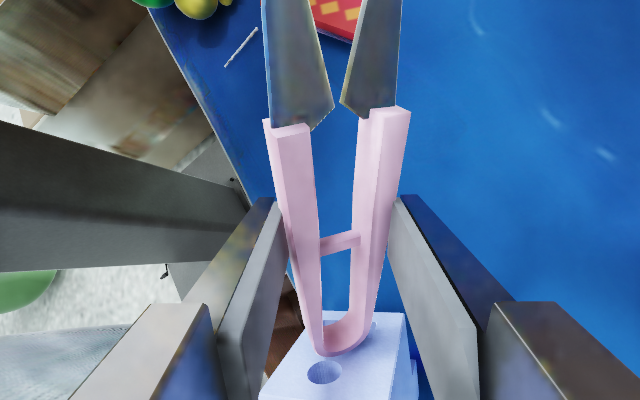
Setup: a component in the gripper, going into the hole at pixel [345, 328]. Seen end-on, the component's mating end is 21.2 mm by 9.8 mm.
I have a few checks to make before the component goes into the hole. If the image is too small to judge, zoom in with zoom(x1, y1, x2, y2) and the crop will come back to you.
zoom(220, 110, 510, 400)
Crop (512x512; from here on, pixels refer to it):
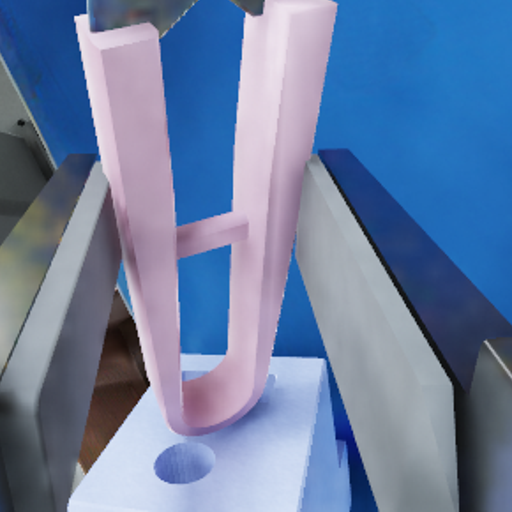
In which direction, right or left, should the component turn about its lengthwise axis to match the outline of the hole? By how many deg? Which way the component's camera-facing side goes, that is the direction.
Left, 38 degrees
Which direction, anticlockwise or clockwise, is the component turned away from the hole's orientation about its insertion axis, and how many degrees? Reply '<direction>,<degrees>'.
anticlockwise,38
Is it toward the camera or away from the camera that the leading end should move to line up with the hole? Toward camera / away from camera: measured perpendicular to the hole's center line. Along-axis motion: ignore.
Away
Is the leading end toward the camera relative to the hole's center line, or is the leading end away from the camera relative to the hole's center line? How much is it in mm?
Toward, 14.2 mm
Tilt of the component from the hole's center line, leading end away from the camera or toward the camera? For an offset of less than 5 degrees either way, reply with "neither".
Away
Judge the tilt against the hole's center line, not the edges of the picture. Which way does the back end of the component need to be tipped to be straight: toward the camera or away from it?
The back end needs to be tipped away from the camera.
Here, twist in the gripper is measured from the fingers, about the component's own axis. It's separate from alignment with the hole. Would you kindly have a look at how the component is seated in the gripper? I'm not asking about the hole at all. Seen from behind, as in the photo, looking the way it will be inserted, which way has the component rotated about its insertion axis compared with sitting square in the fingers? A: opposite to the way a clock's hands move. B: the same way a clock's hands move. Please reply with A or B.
A
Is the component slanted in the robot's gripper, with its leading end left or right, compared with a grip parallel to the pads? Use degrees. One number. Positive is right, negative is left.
0
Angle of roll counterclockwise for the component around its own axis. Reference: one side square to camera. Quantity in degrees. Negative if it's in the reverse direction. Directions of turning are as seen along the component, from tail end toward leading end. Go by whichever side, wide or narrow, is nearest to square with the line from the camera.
23
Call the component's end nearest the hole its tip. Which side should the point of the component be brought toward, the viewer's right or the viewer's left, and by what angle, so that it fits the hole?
The viewer's right, 5°
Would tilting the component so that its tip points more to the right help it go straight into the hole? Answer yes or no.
yes
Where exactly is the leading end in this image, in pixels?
(206, 408)
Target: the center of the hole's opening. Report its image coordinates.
(221, 385)
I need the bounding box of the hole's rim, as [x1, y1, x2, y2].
[165, 370, 277, 402]
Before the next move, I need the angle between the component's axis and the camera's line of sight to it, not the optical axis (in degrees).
31 degrees
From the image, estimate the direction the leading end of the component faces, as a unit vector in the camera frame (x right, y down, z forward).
[0.03, 0.83, 0.56]
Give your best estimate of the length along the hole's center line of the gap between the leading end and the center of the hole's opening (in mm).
3.7 mm
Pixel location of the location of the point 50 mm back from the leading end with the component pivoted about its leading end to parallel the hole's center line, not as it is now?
(167, 148)
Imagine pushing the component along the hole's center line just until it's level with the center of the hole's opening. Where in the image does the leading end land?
(209, 427)
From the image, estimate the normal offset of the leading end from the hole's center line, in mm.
14.7 mm
